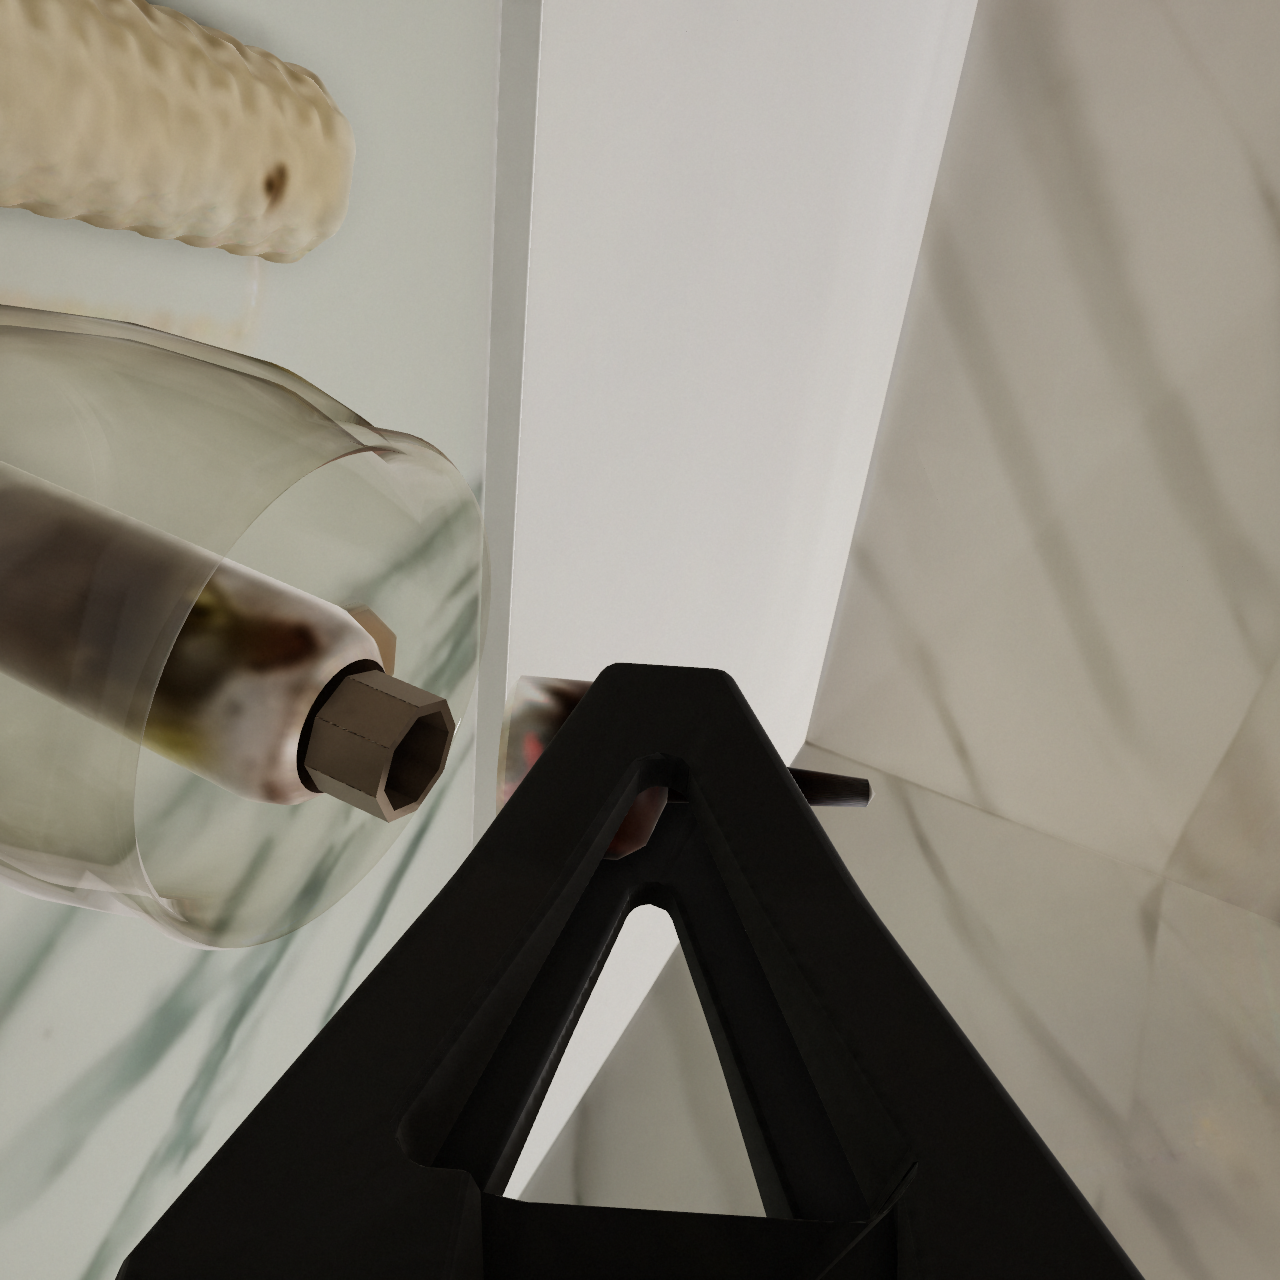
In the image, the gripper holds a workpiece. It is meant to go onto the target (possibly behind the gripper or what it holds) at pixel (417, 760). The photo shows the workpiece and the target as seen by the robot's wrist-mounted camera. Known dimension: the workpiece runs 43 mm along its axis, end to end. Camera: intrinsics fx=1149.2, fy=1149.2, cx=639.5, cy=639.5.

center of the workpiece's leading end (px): x=505, y=761
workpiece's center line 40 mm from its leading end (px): x=847, y=790
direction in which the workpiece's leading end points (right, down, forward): [-1.00, -0.09, 0.01]
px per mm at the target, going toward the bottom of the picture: 8.6
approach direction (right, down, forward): [-0.89, -0.33, 0.31]
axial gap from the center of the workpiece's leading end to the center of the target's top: 10 mm
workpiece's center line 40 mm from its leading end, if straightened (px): x=827, y=900
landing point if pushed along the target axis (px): x=433, y=729
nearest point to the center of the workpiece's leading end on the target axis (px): x=490, y=792
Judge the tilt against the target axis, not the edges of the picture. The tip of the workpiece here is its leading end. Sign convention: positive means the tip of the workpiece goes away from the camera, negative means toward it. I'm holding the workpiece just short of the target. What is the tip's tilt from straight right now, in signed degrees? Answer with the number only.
-15.1
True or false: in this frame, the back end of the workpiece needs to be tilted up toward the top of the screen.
False
